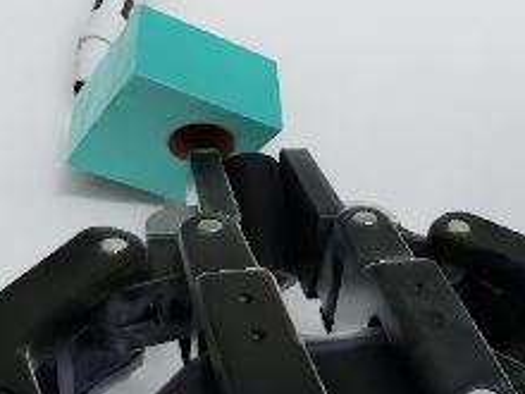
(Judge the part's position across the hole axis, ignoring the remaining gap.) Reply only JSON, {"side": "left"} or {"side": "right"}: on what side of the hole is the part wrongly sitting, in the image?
{"side": "right"}
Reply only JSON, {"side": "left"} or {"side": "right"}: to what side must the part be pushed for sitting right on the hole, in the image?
{"side": "left"}
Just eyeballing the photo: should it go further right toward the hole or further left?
It should go further left.
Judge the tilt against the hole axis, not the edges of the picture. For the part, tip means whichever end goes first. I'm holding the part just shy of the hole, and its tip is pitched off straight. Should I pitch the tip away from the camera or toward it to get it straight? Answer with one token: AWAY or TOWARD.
AWAY
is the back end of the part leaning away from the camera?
yes
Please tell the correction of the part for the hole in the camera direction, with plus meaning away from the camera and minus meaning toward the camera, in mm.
+5 mm
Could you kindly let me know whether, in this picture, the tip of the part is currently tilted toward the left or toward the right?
The tip is tilted toward the left.
